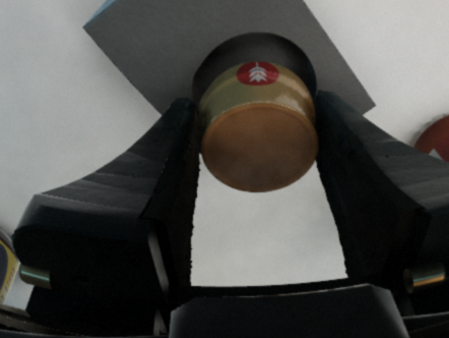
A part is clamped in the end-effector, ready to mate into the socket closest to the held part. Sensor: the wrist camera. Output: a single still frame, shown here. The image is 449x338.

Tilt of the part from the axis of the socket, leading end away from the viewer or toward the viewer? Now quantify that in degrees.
away, 1°
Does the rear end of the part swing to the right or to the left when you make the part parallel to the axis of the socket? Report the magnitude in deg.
right, 3°
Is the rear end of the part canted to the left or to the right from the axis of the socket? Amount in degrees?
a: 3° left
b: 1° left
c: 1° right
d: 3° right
a
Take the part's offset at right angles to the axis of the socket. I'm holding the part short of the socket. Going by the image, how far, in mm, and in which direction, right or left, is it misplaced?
1 mm, left
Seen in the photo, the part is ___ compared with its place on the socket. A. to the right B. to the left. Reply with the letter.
B
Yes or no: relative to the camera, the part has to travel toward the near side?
Yes
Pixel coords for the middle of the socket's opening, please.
(255, 91)
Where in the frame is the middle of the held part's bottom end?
(256, 110)
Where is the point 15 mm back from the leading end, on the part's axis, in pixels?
(259, 138)
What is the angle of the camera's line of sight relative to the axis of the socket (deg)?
30°
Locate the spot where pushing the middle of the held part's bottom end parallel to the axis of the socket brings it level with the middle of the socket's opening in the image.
(255, 105)
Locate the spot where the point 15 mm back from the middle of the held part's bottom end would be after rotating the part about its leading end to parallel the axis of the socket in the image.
(261, 138)
